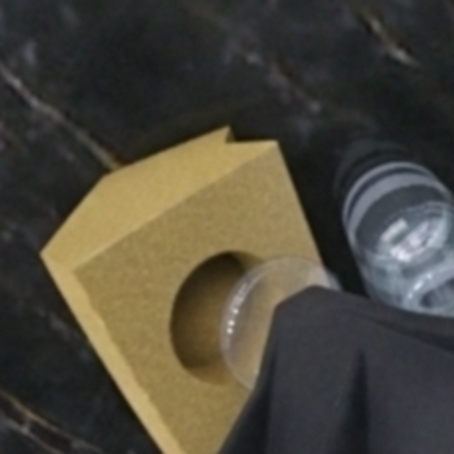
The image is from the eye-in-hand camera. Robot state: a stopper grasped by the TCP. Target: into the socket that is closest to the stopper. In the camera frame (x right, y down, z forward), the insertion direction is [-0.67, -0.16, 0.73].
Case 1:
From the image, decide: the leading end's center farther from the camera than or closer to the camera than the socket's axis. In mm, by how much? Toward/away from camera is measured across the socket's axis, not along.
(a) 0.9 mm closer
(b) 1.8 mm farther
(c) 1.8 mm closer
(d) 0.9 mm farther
b
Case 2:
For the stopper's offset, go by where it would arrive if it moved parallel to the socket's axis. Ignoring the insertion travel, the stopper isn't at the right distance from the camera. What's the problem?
It's too far from the camera.
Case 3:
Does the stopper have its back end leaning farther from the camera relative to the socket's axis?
No
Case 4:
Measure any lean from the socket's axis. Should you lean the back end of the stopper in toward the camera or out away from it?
away
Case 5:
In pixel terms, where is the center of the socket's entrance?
(230, 318)
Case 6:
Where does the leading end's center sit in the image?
(281, 326)
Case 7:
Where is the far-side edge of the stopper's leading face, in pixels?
(332, 345)
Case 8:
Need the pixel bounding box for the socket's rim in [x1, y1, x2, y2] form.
[169, 250, 284, 384]
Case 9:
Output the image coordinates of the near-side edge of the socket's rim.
(174, 297)
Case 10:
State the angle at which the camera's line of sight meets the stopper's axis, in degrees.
35°
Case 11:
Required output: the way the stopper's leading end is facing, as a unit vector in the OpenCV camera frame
[-0.59, -0.11, 0.80]
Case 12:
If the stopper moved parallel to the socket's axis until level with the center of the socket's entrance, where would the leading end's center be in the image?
(239, 311)
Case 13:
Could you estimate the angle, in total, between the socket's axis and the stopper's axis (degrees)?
6°
